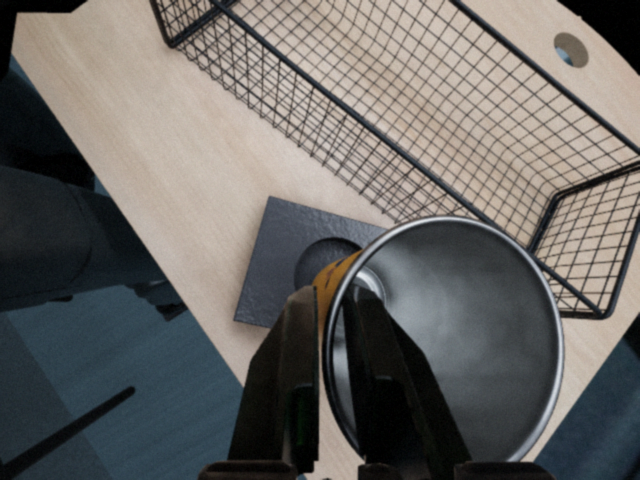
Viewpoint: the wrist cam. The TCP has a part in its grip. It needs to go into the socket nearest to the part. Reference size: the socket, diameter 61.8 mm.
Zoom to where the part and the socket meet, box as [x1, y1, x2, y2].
[230, 160, 520, 450]
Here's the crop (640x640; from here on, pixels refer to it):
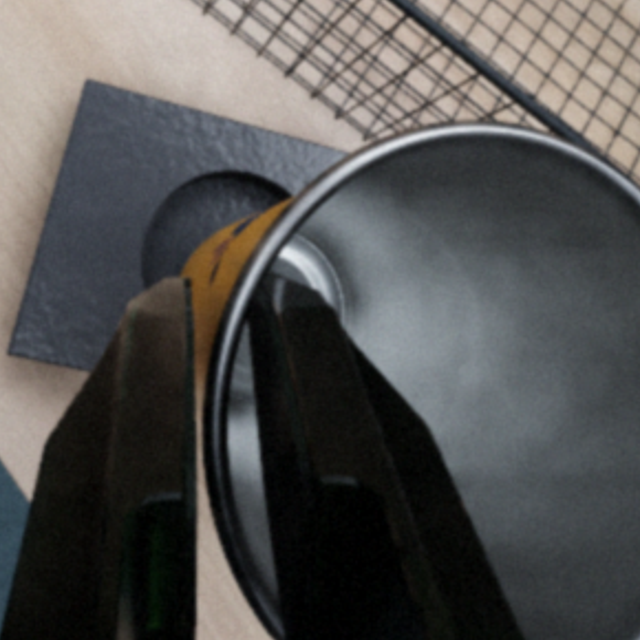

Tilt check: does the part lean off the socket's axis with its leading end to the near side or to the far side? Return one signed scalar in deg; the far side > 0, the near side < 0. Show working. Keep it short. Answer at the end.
Leading end at (262, 312)
50 mm back along its center line: (324, 339)
If it were straight, that would be at (324, 309)
The difference has a component of 5.5 px to the near side
At about 3.89 px/mm, that's 5.5 / 3.89 = 1.4 mm
Its back end leans asin(1.4 / 50) = 2° that way, so its leading end points to the far side
So: +2

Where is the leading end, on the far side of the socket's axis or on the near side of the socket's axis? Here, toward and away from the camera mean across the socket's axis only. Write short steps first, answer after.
Leading end at (262, 312), socket at (235, 262)
Gap along the axis ≈ 4.0 mm
Pushed straight in, it lands at (258, 312)
Its miss has a component of 13.1 px to the far side
Scale that way ≈ 2.96 px/mm
Offset = 13.1 / 2.96 = 4.4 mm
So: Far side

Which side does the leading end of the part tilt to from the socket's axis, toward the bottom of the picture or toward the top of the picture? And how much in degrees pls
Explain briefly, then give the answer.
Leading end at (262, 312)
50 mm back along its center line: (324, 339)
If it were straight, that would be at (324, 309)
The difference has a component of 29.6 px toward the bottom of the picture
At about 4.3 px/mm, that's 29.6 / 4.3 = 6.9 mm
Its back end leans asin(6.9 / 50) = 8° that way, so its leading end points toward the top of the picture
So: 8 deg up
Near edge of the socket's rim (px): (142, 278)
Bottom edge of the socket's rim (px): (254, 359)
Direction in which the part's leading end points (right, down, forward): [-0.20, 0.08, 0.98]
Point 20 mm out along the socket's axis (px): (252, 256)
